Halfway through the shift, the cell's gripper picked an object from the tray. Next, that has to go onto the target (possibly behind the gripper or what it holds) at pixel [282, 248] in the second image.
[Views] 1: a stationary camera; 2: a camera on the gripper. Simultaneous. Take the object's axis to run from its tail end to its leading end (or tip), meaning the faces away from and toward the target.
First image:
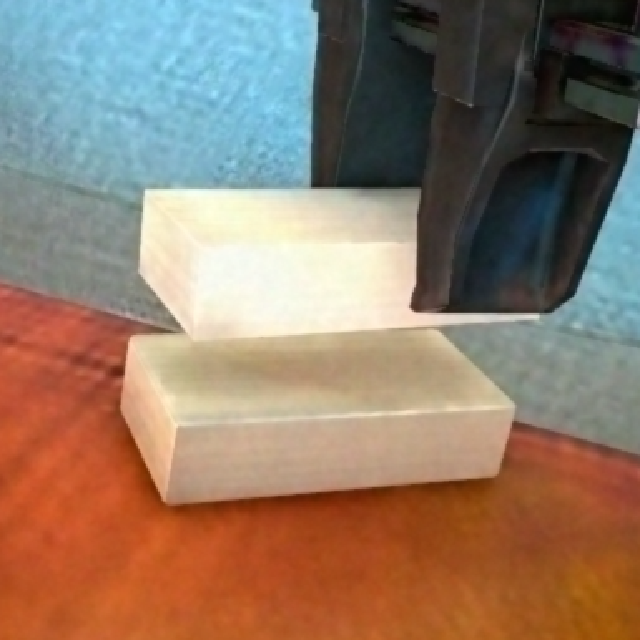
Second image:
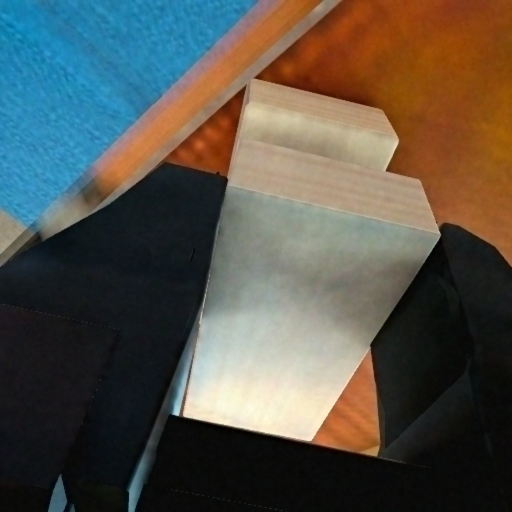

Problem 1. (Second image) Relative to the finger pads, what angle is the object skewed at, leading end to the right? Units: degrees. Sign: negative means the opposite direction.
0
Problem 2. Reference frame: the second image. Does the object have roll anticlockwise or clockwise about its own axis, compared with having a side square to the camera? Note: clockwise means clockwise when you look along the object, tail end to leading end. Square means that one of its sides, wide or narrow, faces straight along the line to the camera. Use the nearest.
Clockwise
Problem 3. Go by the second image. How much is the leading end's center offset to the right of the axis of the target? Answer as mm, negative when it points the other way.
0
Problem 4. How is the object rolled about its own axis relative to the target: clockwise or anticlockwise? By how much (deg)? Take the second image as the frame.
Anticlockwise, 1°
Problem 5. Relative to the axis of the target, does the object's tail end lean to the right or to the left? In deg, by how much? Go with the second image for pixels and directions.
Left, 4°
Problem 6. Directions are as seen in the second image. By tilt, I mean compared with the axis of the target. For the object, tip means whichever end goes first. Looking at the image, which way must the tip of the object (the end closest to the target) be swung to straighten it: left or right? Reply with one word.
left
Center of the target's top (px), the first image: x=324, y=369
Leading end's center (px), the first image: x=339, y=296
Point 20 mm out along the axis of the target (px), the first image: x=346, y=262
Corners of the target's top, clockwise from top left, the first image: x=126, y=332, x=437, y=326, x=522, y=406, x=176, y=425
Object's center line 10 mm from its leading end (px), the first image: x=347, y=239
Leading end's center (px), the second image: x=283, y=290
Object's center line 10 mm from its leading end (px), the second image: x=281, y=328
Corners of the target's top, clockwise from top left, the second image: x=244, y=100, x=403, y=137, x=306, y=344, x=196, y=326
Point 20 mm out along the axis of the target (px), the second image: x=285, y=313
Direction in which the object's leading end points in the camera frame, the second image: [0.09, -0.65, 0.76]
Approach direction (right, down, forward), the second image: [0.02, -0.63, 0.77]
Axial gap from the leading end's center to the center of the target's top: 14 mm
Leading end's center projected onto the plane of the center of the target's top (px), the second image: x=281, y=248
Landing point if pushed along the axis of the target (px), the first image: x=324, y=369
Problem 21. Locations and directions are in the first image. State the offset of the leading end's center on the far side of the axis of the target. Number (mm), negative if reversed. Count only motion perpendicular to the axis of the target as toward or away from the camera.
0
